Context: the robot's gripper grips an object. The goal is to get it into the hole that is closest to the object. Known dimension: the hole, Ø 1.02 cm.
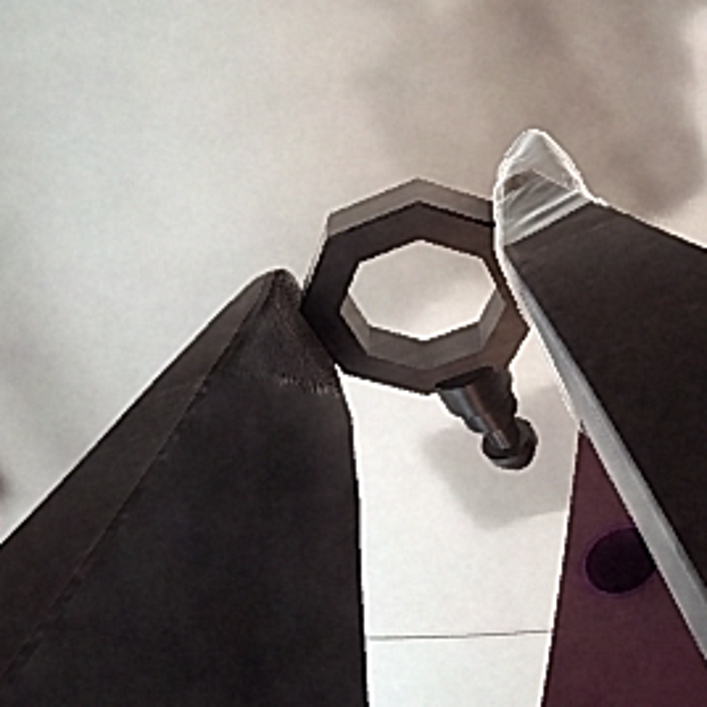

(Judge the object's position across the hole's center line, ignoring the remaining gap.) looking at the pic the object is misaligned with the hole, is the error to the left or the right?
to the left
